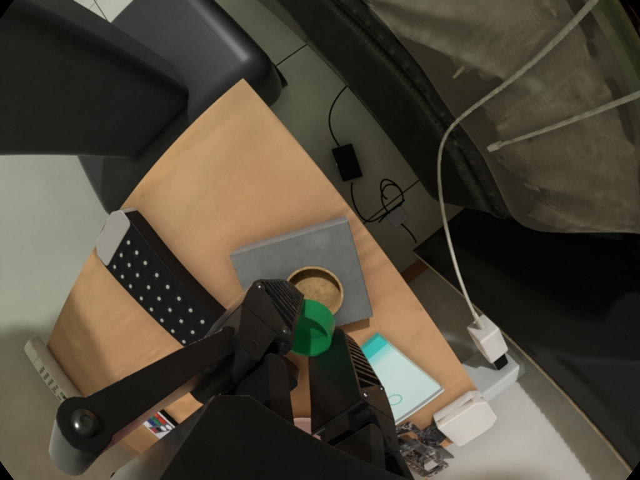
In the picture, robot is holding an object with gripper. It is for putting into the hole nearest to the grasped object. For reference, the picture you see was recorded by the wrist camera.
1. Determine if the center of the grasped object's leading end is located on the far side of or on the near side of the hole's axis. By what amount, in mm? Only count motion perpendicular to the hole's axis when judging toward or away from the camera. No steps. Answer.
Far side, 12.2 mm

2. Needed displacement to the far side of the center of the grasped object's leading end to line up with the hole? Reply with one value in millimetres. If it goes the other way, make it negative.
-12.2

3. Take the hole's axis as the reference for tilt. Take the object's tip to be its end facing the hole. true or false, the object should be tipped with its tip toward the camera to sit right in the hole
false

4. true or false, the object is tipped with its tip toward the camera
true

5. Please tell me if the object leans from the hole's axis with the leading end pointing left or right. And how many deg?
Right, 8°
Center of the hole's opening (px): (313, 295)
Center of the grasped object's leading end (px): (309, 319)
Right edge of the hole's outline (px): (340, 298)
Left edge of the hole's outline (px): (285, 291)
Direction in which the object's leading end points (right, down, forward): [0.19, -0.36, 0.91]
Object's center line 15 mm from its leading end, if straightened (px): (307, 333)
